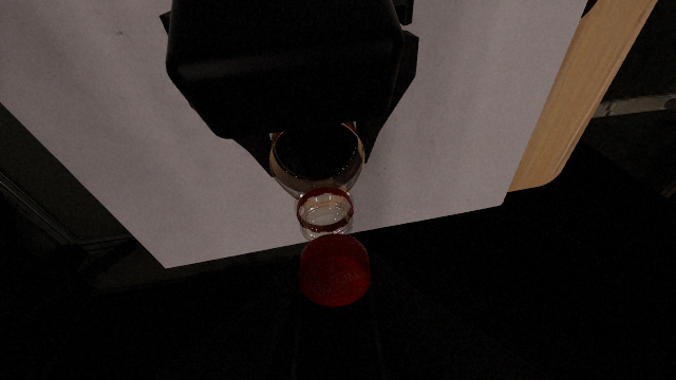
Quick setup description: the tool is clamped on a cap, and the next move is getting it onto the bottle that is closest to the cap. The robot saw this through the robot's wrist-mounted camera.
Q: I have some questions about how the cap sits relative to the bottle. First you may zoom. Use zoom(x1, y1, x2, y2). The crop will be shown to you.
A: zoom(260, 190, 380, 310)
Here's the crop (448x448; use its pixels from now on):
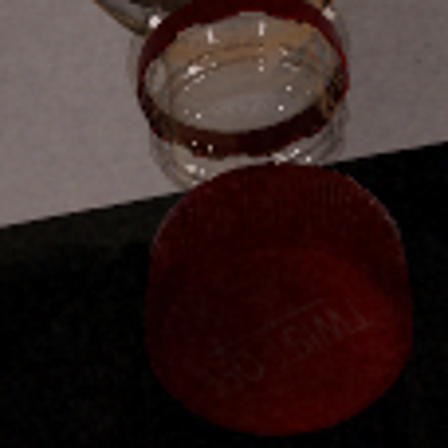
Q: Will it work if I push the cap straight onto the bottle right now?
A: Not yet. Tilt the cap's rear end 4 degrees to the right and 17 degrees away from the viewer, pivoting on its leading end. Move the cap 0.8 mm to the left and 1.8 mm away from the viewer. Then slide it straight on.
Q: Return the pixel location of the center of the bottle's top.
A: (253, 151)
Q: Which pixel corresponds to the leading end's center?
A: (277, 265)
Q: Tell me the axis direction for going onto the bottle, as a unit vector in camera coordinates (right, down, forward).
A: [-0.14, -0.65, 0.75]
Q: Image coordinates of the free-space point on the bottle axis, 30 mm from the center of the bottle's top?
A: (284, 357)
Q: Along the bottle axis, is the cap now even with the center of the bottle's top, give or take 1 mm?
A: No
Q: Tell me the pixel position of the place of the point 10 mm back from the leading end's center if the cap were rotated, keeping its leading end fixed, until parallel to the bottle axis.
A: (288, 343)
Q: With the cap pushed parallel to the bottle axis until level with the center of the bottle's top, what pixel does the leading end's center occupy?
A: (258, 141)
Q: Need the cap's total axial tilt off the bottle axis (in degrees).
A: 17
